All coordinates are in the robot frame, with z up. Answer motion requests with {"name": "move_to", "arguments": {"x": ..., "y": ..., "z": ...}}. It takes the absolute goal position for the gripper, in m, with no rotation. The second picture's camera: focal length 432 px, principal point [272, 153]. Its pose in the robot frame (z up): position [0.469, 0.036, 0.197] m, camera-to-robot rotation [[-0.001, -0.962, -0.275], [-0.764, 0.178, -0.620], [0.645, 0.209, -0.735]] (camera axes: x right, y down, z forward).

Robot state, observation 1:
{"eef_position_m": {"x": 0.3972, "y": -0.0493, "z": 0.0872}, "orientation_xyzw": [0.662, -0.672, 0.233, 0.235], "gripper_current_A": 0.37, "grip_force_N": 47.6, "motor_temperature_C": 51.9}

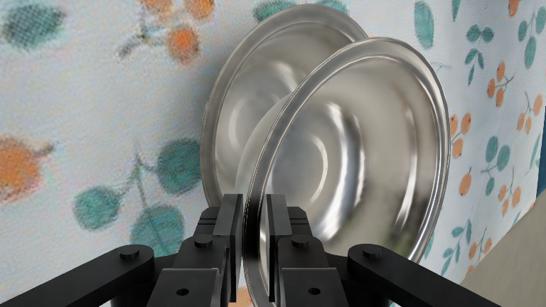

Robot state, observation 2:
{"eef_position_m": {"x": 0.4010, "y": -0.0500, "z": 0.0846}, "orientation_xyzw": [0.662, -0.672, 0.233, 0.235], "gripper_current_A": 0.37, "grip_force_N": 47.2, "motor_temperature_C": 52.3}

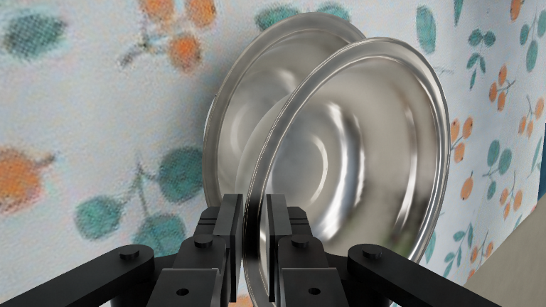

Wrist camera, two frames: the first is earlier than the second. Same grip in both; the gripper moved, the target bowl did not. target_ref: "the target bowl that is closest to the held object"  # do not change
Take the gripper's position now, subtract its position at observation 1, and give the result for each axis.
{"x": 0.0038, "y": -0.0007, "z": -0.0026}
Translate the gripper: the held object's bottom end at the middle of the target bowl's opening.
{"name": "move_to", "arguments": {"x": 0.4120, "y": -0.0644, "z": 0.0816}}
